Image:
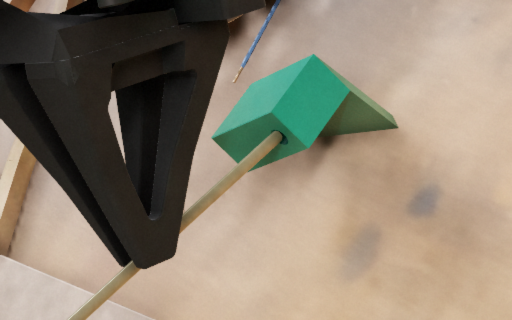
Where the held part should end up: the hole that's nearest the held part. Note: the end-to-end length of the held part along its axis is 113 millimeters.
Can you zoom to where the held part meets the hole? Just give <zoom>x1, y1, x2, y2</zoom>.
<zoom>210, 90, 320, 200</zoom>
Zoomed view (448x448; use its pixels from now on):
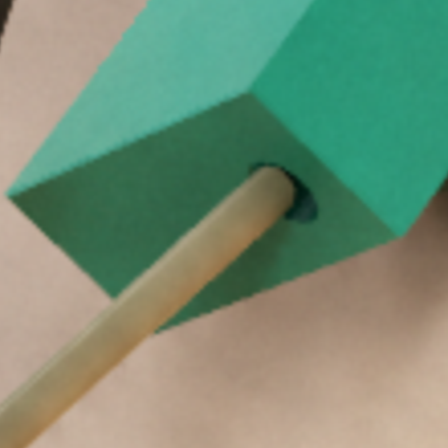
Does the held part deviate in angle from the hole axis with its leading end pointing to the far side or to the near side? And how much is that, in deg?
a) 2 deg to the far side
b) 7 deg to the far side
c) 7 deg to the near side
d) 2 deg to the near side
b
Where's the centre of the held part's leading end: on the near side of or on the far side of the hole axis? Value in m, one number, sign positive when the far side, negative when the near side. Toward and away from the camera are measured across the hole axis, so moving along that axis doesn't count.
-0.0018
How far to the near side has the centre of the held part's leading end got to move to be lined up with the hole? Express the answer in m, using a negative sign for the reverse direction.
-0.0018
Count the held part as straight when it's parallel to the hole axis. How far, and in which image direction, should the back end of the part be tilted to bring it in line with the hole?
9° to the right
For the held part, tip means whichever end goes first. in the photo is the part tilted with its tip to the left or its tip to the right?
right
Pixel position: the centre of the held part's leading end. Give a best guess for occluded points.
[279, 183]
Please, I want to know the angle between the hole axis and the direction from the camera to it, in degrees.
61 deg
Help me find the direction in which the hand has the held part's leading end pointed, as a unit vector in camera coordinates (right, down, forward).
[0.61, -0.56, 0.56]
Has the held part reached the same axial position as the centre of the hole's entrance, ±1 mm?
Yes
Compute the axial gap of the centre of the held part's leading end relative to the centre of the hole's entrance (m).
0.0005 m
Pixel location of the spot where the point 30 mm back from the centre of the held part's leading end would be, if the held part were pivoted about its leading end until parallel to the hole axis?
[91, 441]
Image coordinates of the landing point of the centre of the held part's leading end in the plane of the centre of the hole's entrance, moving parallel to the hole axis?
[282, 179]
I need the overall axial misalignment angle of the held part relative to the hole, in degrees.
12 deg
